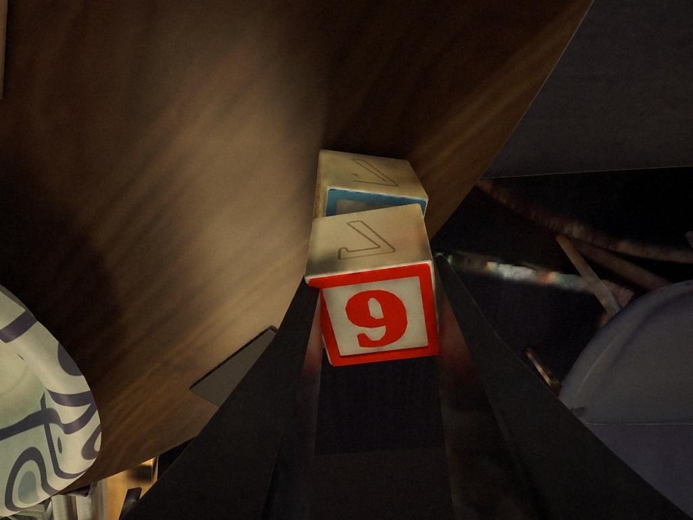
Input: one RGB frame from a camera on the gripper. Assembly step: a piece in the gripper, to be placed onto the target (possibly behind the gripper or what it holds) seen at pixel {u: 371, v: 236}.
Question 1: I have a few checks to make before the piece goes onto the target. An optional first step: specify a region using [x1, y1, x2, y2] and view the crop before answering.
[290, 150, 510, 370]
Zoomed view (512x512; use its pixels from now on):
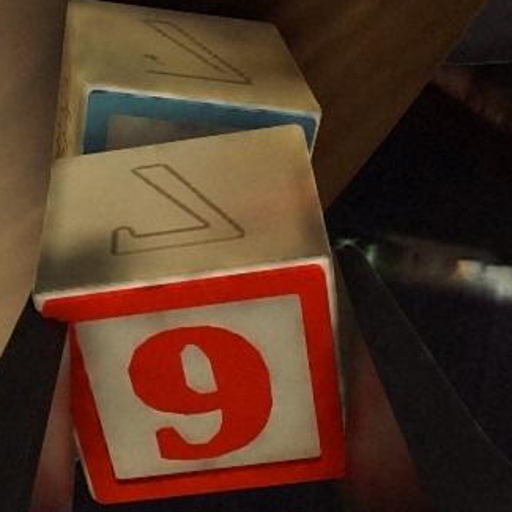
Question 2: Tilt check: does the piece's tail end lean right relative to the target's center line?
no
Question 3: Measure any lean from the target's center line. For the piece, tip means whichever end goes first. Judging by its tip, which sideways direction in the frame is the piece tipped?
Right
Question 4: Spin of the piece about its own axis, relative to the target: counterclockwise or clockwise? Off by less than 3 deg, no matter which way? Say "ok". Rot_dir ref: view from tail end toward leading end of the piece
counterclockwise
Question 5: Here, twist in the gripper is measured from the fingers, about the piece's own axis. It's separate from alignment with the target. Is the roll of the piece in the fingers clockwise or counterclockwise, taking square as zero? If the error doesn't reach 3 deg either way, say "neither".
counterclockwise
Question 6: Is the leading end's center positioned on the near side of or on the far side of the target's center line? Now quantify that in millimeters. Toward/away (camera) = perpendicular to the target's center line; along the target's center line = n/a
far side, 2.5 mm
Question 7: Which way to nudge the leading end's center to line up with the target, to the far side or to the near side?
near side
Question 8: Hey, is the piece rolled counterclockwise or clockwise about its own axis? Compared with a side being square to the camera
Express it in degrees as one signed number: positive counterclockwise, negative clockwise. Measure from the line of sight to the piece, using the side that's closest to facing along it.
7
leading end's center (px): (195, 242)
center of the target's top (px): (188, 201)
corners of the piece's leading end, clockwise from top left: (51, 156), (301, 117), (326, 321), (102, 351)
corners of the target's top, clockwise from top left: (89, 91), (324, 115), (275, 298), (62, 281)
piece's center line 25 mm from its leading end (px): (201, 376)
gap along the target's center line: 5.5 mm
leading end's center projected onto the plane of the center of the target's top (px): (190, 218)
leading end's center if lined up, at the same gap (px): (193, 225)
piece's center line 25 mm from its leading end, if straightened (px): (221, 374)
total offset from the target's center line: 2.5 mm
